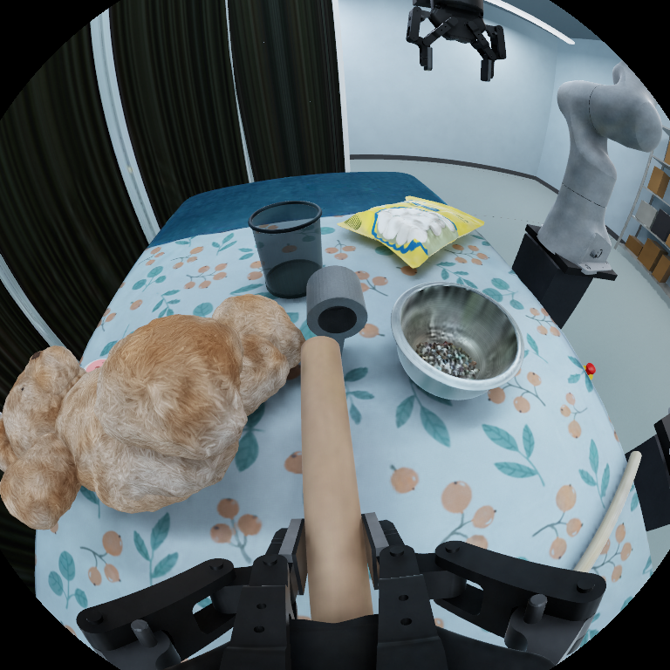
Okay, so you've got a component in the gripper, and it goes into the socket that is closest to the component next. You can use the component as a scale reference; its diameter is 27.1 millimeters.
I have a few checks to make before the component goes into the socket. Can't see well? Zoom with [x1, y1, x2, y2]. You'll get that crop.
[210, 230, 480, 500]
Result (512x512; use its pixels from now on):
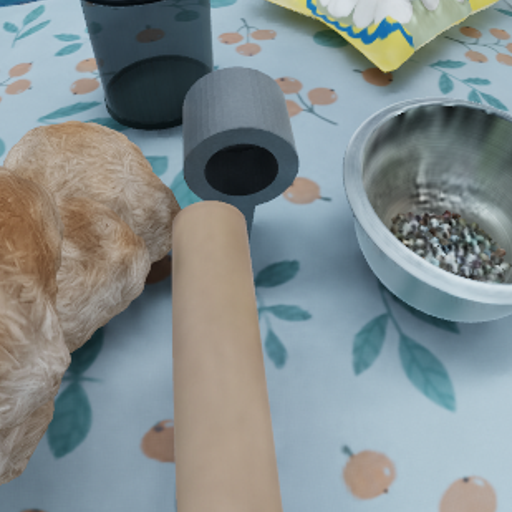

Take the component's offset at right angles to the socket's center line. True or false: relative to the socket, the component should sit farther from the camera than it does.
True

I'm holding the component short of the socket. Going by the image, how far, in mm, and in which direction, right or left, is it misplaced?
14 mm, left

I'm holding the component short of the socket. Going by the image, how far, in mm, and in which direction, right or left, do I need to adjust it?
14 mm, right

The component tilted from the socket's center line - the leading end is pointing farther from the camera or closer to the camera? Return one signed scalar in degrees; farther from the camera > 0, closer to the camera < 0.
5

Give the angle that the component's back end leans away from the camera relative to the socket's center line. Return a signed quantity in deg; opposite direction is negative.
-5
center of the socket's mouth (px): [241, 171]
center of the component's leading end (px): [209, 225]
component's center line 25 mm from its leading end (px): [212, 279]
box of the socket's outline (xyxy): [204, 143, 278, 195]
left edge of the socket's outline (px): [204, 174]
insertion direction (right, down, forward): [-0.07, -0.75, 0.66]
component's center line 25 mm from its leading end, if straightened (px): [212, 283]
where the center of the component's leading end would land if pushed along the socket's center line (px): [205, 162]
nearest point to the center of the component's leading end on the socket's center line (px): [248, 233]
